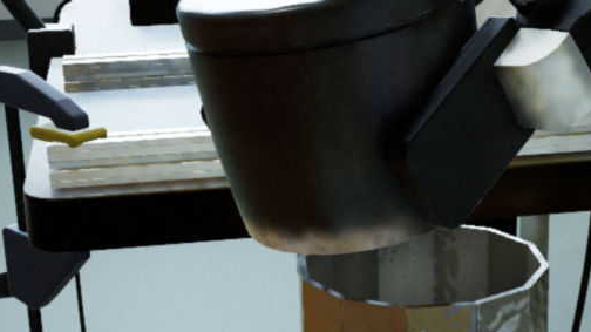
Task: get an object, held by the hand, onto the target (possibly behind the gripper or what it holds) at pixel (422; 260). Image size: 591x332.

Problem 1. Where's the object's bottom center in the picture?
[365, 204]

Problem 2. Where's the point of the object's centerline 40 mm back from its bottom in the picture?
[328, 21]

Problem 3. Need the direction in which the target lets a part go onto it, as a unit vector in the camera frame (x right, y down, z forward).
[0.02, 0.95, 0.31]

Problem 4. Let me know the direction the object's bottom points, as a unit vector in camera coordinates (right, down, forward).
[0.19, 0.91, 0.37]

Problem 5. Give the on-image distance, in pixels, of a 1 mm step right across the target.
5.0

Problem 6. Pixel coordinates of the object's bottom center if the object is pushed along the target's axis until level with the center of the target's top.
[366, 234]

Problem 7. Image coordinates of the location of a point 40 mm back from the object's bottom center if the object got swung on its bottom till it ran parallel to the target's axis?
[363, 15]

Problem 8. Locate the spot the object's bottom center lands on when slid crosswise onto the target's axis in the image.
[422, 228]

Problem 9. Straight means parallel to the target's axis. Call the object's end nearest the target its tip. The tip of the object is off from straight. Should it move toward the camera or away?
toward

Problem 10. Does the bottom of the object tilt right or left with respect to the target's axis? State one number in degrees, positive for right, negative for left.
10

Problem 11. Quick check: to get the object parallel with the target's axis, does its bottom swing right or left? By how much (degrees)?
left, 10°

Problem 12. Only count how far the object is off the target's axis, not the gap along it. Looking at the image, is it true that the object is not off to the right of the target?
Yes

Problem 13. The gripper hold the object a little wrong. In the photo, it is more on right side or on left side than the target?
Left side

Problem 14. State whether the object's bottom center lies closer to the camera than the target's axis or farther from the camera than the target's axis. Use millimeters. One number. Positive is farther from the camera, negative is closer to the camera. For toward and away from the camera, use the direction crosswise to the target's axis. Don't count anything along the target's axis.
15.5

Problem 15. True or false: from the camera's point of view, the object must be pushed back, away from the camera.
False

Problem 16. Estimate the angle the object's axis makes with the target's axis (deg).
11°
